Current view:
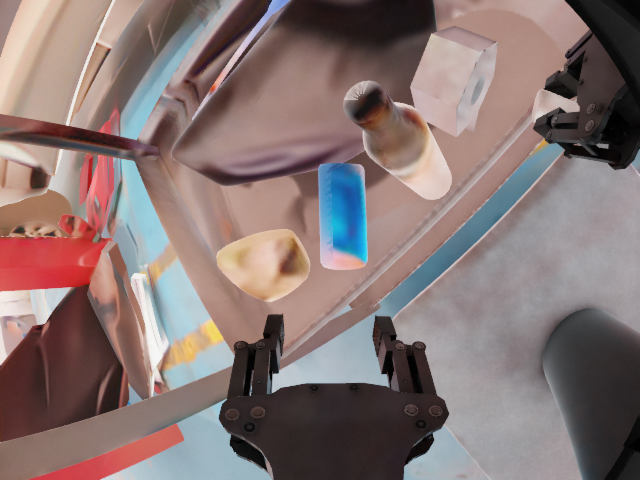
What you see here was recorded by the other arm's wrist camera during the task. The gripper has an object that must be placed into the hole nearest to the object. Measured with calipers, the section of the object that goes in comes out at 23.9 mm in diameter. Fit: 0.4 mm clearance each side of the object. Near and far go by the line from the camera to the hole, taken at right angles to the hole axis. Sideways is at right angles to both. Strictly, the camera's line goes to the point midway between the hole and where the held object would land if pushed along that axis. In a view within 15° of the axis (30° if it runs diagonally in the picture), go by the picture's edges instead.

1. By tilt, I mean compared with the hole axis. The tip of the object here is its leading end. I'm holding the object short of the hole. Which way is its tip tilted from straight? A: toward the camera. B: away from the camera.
A
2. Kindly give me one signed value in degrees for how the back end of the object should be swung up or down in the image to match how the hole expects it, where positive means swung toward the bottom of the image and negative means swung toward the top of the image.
+10°
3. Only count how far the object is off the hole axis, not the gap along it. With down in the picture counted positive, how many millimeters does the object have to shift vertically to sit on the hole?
9.6 mm
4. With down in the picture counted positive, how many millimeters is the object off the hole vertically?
-9.6 mm
